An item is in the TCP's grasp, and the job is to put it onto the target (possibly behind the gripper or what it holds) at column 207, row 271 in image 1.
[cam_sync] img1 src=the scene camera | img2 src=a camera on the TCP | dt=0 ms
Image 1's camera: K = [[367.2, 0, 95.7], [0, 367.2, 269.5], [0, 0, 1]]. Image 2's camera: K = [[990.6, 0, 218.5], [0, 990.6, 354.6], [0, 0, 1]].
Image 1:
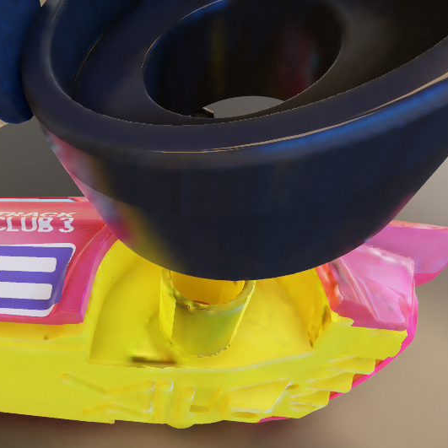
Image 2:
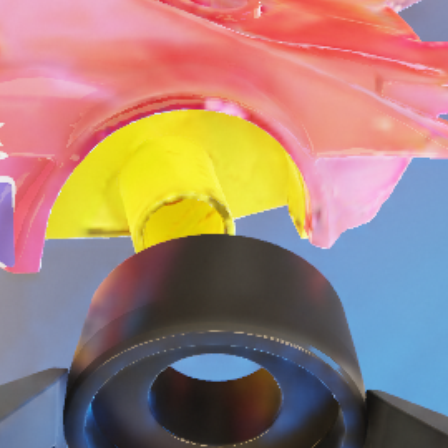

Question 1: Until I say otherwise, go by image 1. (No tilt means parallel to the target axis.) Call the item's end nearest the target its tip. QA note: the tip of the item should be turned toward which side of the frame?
Left
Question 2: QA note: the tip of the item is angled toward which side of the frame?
Right
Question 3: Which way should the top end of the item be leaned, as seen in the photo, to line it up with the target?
Right
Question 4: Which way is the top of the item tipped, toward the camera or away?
toward
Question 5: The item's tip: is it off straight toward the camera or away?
Away, by 9°.
